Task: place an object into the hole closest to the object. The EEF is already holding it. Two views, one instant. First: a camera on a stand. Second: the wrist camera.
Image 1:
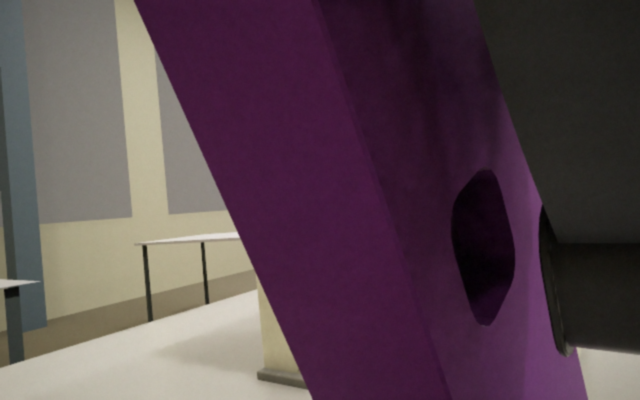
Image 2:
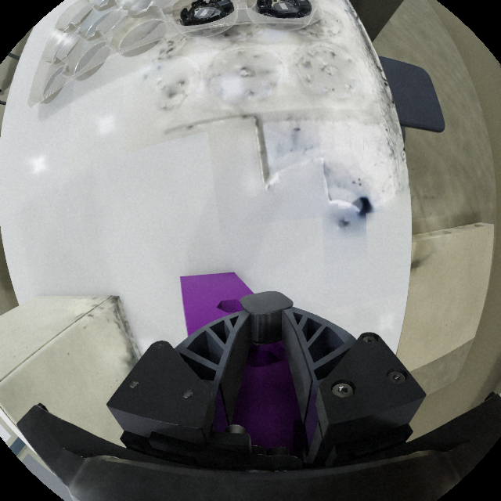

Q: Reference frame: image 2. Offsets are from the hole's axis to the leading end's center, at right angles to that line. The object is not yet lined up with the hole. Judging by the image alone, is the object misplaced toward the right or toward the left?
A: Toward the right

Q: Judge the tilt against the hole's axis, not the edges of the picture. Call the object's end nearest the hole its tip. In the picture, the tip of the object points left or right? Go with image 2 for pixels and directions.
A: right

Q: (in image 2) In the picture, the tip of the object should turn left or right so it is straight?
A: left

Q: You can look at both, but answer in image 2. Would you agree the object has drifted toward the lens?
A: No

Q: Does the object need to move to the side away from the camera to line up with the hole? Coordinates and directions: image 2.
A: No

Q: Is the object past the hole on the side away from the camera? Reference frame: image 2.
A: Yes
